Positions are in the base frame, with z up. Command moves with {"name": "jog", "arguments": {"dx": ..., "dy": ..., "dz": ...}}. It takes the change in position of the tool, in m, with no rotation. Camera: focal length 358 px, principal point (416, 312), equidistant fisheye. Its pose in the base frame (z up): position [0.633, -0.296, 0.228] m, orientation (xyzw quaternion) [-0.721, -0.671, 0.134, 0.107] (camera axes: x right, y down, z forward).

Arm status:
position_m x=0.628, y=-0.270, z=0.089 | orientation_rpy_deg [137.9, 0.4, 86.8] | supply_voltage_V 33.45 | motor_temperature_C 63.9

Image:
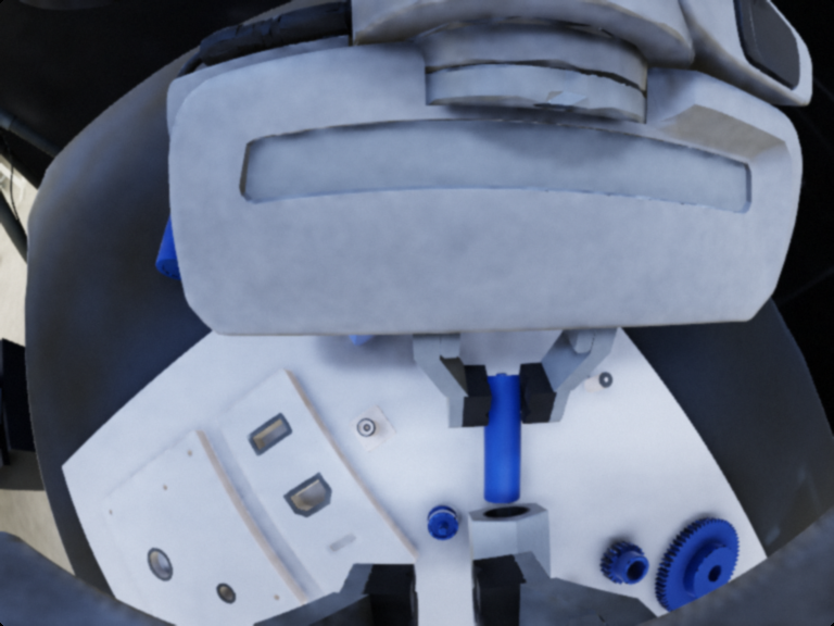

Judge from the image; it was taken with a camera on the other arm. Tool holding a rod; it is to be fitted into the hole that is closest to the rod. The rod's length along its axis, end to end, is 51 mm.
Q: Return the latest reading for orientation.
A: [137.9, 0.4, 86.8]
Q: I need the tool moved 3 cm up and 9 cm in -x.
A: {"name": "jog", "arguments": {"dx": -0.090, "dy": 0.000, "dz": 0.030}}
